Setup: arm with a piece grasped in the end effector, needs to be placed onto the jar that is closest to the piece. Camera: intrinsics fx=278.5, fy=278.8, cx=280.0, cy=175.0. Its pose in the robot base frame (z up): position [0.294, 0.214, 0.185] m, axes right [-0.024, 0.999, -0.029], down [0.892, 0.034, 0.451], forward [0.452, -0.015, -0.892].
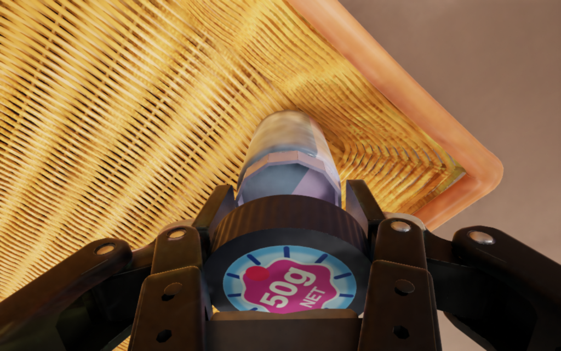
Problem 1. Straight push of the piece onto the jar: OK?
Not yet. Tilt the piece's tail end 7° to the near side, pivoting on its leading end. Then guide it straight on.
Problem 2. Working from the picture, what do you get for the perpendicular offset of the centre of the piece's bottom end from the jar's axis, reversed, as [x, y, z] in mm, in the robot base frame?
[-0.1, -0.2, 0.0]
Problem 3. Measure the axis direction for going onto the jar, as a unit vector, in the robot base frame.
[0.00, 0.00, -1.00]
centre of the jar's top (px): (288, 209)
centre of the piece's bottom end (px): (289, 254)
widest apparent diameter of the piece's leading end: 156 px
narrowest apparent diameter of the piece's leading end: 105 px
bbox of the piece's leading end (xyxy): [212, 193, 367, 298]
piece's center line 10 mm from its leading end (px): (288, 280)
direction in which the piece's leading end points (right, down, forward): [0.04, -0.56, 0.82]
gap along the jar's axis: 27 mm
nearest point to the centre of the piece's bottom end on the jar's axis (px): (288, 253)
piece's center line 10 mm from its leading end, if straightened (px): (289, 277)
